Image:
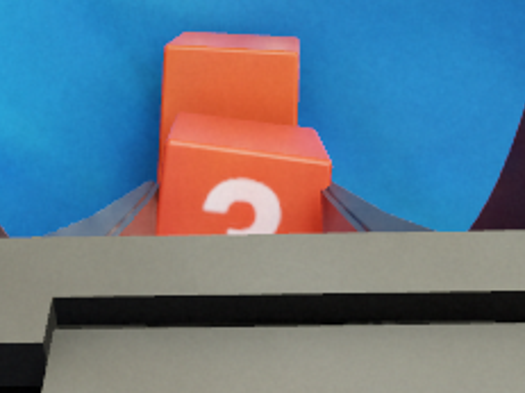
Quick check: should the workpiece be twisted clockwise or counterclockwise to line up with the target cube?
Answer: counterclockwise
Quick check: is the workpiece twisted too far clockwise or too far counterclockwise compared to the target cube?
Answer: clockwise
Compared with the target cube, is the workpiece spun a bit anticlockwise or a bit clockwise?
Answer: clockwise
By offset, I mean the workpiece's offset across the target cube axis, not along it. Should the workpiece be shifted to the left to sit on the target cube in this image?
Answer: Yes
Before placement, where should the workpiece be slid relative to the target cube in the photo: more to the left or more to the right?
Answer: It should be slid more to the left.
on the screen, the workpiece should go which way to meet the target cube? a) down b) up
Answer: b
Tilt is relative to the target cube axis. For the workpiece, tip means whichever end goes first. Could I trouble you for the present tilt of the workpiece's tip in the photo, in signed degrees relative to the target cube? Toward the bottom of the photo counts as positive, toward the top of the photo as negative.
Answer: +2°
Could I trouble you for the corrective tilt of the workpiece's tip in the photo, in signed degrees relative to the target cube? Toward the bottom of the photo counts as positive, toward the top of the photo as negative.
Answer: -2°
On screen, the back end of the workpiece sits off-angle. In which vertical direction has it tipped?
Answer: Up
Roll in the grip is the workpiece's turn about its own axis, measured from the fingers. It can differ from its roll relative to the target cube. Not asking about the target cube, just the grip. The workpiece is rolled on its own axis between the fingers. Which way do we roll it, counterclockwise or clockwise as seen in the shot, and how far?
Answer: Counterclockwise, 8°
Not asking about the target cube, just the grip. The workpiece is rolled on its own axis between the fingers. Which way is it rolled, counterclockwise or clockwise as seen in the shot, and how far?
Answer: Clockwise, 8°
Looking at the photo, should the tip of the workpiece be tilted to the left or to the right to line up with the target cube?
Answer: To the right.
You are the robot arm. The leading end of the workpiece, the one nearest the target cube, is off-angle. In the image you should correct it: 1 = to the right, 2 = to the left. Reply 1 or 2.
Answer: 1
